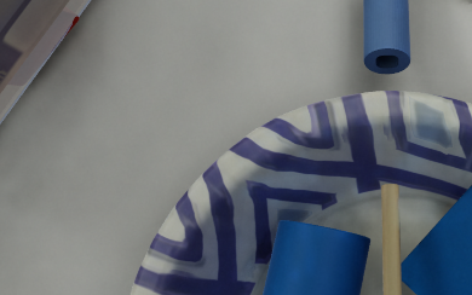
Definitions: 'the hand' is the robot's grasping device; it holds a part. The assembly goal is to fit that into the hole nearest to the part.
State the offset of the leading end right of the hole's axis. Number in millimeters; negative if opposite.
0.1
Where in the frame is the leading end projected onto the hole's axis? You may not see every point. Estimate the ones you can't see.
(389, 182)
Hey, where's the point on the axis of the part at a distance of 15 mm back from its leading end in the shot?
(391, 235)
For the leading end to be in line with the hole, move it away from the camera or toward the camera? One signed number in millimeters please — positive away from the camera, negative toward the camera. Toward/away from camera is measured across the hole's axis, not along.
-3.3
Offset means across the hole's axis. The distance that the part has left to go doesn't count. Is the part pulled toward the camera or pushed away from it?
pushed
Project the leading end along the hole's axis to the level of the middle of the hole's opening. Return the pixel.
(387, 67)
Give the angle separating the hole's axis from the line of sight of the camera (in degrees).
57
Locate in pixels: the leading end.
(390, 186)
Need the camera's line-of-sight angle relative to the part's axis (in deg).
71
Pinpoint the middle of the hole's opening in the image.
(387, 61)
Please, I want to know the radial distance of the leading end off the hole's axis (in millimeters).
3.3
